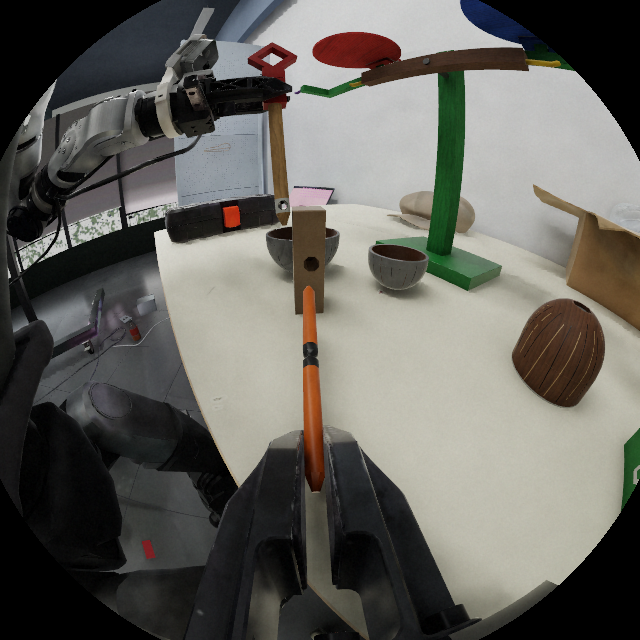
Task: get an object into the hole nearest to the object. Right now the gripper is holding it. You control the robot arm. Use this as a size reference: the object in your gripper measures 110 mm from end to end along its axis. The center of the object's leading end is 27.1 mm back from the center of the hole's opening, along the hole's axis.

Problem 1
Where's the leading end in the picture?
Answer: (308, 287)

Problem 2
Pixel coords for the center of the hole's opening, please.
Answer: (311, 264)

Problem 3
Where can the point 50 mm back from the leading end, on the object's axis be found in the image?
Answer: (310, 349)

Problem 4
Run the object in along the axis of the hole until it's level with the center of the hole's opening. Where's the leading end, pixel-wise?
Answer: (305, 271)

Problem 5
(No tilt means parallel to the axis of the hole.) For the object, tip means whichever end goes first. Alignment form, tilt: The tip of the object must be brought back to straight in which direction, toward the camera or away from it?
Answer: The tip must be brought back 7° away from the camera.

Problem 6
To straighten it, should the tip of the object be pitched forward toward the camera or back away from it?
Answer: The tip should be pitched back away from the camera.

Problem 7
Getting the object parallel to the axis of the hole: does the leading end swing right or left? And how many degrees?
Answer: left, 6°

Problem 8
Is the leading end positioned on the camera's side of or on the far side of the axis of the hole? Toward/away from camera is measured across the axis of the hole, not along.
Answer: far side

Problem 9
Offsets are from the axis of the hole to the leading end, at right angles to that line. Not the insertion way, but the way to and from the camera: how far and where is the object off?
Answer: 4 mm too far from the camera
